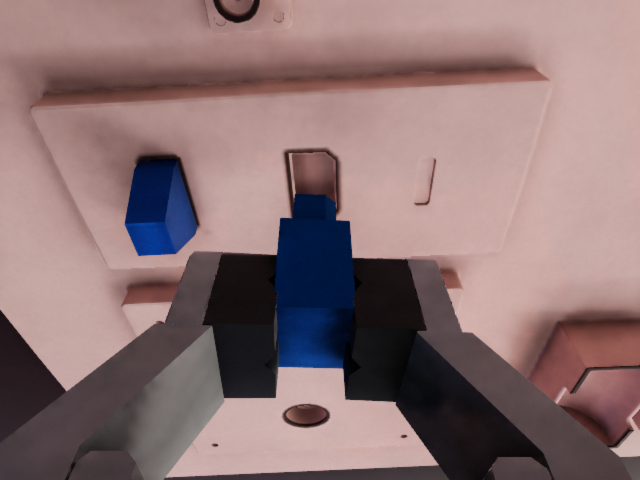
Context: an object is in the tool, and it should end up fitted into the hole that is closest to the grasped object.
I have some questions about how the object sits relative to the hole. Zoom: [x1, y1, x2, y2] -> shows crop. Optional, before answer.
[130, 50, 480, 400]
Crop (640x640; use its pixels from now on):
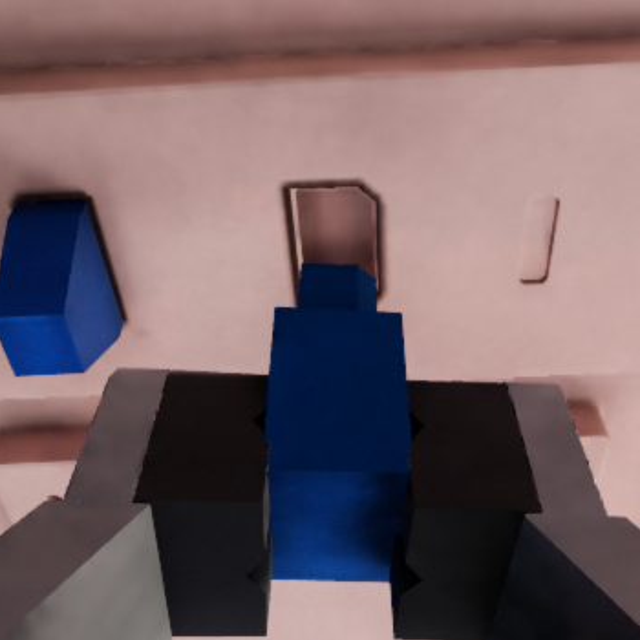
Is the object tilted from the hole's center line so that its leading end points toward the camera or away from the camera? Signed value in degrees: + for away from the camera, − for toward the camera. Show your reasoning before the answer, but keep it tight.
If it were straight, the object would be seen about 38° from end-on
It's seen about 48° from end-on
Its back end leans 48 - 38 = 10° away from the camera, so its leading end points toward the camera
So: -10
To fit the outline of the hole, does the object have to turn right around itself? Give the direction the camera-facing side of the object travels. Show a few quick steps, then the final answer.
Across its leading end, its midline runs from (301, 317) to (372, 319)
Matched to the hole, that would run from (301, 319) to (372, 317)
So it's rolled about 5° right
So: No
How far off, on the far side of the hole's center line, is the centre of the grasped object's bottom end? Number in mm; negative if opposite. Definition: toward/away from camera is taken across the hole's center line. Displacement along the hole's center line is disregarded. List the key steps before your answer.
Leading end at (336, 318), hole at (336, 251)
Gap along the axis ≈ 24.0 mm
Pushed straight in, it lands at (333, 209)
Its miss has a component of 42.0 px toward the camera
Scale that way ≈ 6.3 px/mm
Offset = 42.0 / 6.3 = 6.7 mm
So: -6.7
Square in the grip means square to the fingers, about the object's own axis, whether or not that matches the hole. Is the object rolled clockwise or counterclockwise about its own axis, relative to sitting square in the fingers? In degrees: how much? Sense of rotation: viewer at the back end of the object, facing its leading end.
0°
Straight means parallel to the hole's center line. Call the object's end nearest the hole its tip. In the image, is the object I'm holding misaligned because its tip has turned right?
Yes
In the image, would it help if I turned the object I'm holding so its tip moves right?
No
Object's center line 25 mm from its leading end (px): (332, 526)
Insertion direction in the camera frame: [-0.03, -0.64, 0.77]
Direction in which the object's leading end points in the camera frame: [0.01, -0.77, 0.64]
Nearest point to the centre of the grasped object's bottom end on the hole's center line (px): (340, 364)
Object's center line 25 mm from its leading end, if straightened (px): (341, 498)
